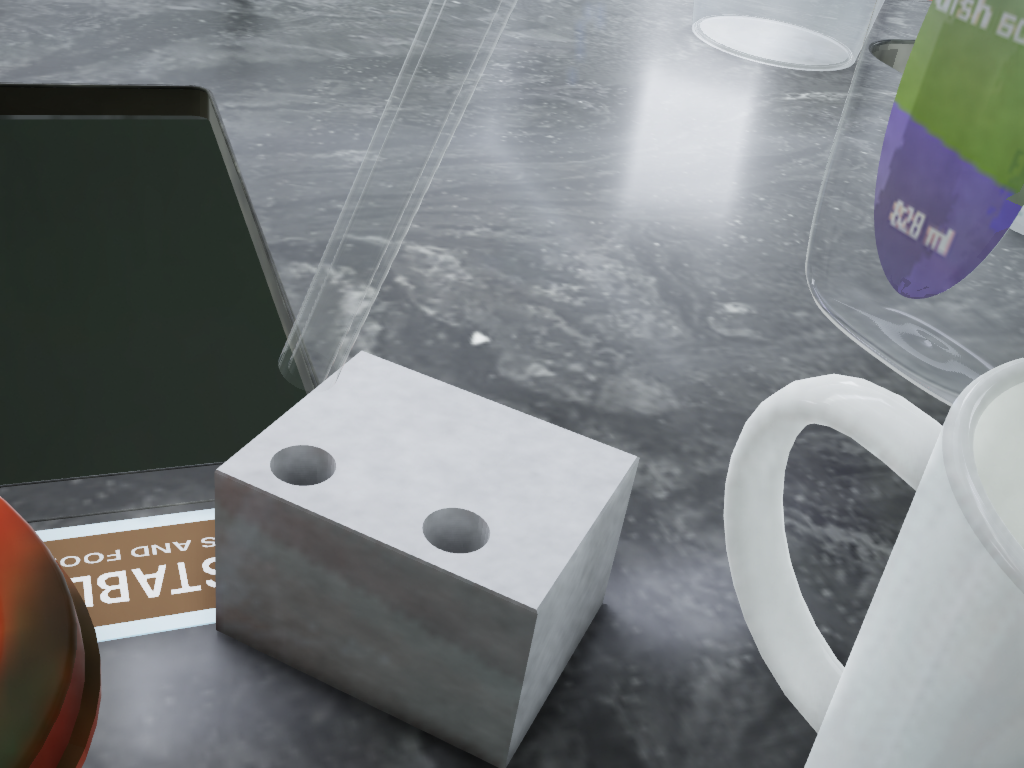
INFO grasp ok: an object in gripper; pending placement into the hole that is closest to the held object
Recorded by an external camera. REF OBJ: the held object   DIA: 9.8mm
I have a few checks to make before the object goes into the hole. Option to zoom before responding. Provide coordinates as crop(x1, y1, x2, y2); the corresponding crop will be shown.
crop(130, 130, 530, 530)
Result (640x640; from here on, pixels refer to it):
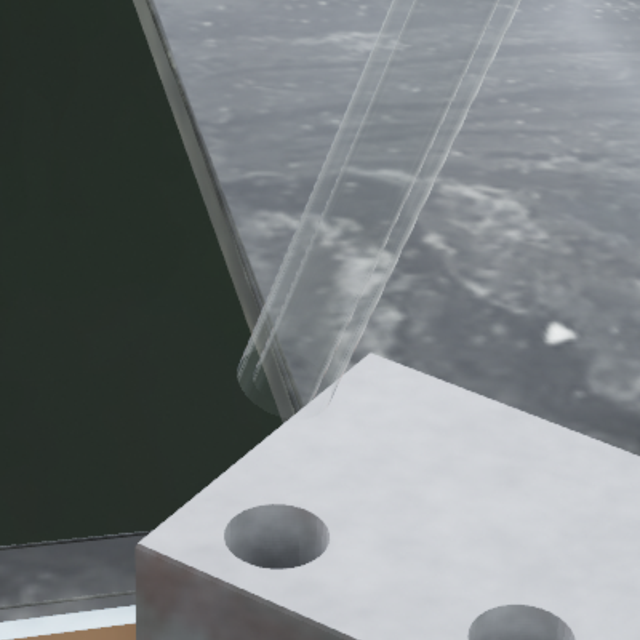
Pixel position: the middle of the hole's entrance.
(277, 535)
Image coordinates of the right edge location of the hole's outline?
(330, 537)
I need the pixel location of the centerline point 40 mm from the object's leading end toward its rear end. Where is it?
(422, 75)
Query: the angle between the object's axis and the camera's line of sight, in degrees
48°
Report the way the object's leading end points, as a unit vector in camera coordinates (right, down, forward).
[-0.42, 0.67, 0.61]
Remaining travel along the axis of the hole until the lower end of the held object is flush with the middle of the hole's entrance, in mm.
19.6 mm
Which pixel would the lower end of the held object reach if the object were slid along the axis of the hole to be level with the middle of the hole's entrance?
(277, 534)
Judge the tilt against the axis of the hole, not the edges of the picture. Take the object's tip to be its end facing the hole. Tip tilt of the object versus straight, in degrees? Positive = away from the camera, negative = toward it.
+10°
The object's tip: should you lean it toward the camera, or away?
toward
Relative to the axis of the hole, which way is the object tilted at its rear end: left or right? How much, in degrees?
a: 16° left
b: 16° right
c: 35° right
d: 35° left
b
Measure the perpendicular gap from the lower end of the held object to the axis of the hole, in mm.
0.2 mm
